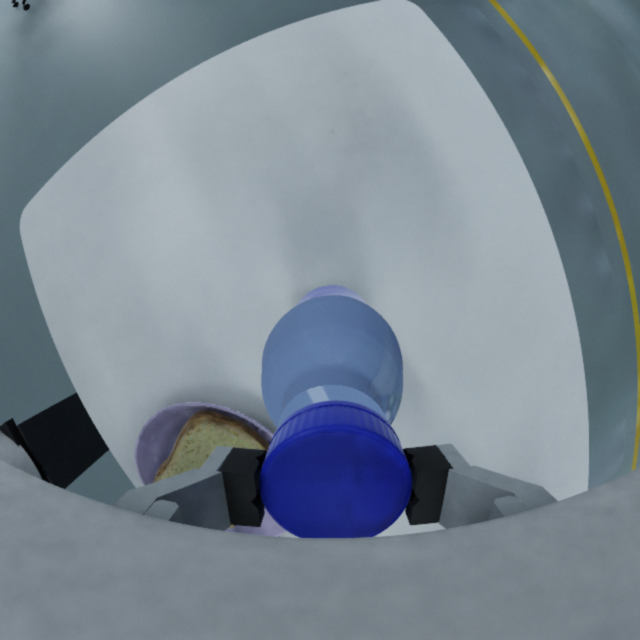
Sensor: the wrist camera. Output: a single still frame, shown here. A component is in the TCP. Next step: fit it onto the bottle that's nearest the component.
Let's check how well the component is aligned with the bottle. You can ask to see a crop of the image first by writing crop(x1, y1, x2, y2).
crop(230, 340, 450, 560)
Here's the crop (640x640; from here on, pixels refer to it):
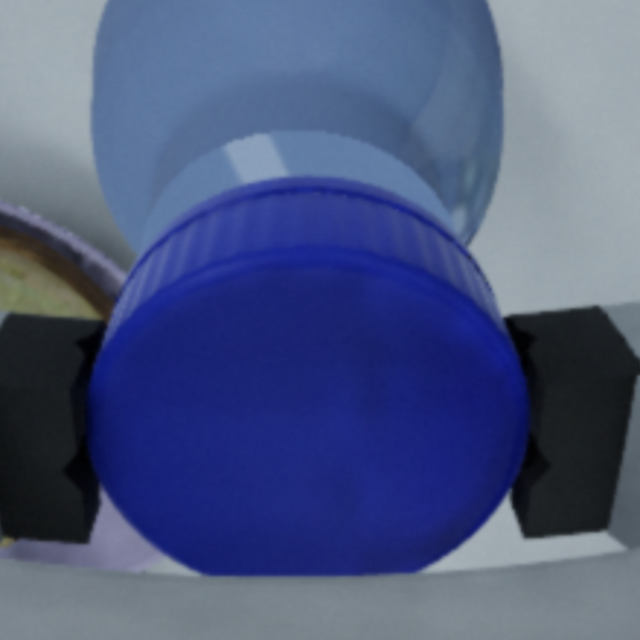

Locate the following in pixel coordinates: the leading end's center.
(305, 353)

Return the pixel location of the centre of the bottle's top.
(303, 278)

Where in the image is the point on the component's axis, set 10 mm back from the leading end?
(305, 403)

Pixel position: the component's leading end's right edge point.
(497, 341)

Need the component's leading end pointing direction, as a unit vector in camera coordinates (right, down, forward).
[0.04, -0.06, 1.00]

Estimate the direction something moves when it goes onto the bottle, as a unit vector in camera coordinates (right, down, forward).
[0.03, -0.15, 0.99]

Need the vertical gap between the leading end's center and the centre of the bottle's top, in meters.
0.0045 m

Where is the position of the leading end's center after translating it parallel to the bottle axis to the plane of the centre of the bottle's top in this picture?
(304, 330)

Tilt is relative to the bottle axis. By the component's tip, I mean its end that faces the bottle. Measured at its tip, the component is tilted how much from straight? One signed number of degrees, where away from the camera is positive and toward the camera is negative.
+5.2°

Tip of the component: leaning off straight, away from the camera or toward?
Away

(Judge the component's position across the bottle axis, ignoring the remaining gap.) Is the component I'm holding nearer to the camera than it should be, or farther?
It's farther than it should be.

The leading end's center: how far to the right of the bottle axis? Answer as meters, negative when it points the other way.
0.0000
